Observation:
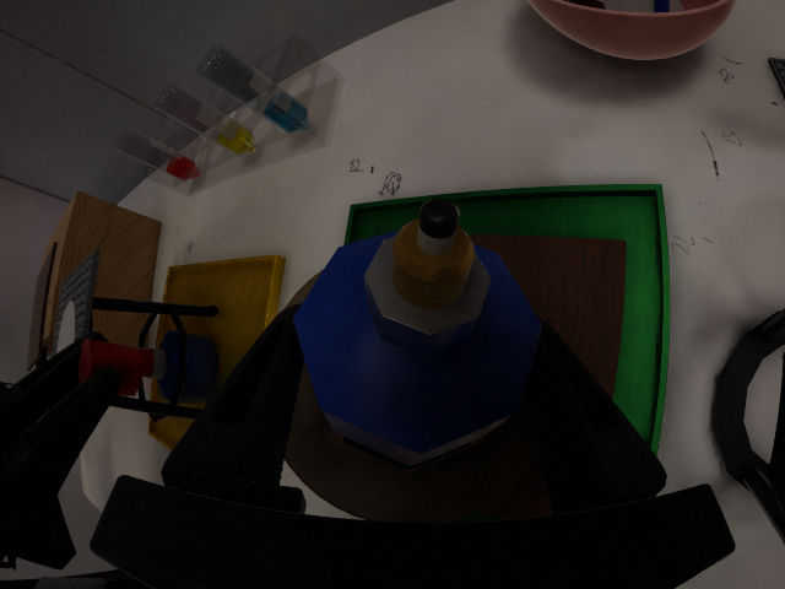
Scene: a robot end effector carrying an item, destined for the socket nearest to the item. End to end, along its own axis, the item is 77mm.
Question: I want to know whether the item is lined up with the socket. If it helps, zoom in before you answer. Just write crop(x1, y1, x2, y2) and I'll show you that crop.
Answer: crop(50, 60, 540, 550)
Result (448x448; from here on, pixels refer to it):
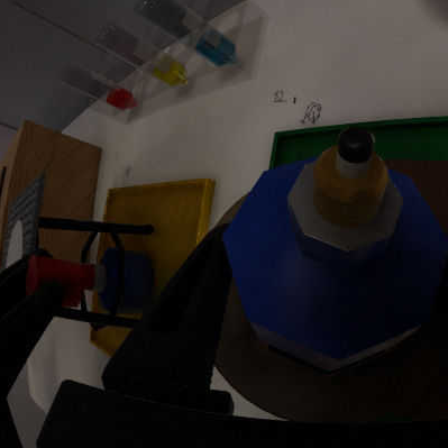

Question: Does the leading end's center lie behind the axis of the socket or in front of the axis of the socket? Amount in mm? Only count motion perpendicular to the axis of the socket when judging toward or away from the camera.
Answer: 0.7 mm behind

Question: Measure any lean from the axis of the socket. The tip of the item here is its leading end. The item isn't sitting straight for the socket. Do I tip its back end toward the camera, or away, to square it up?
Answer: Toward

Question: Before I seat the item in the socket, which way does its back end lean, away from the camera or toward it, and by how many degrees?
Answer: Away from the camera, by 4.2 degrees.
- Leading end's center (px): [331, 280]
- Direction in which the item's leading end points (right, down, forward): [-0.02, 0.51, 0.86]
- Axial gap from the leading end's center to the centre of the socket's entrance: 3.7 mm
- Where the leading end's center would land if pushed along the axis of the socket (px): [330, 282]
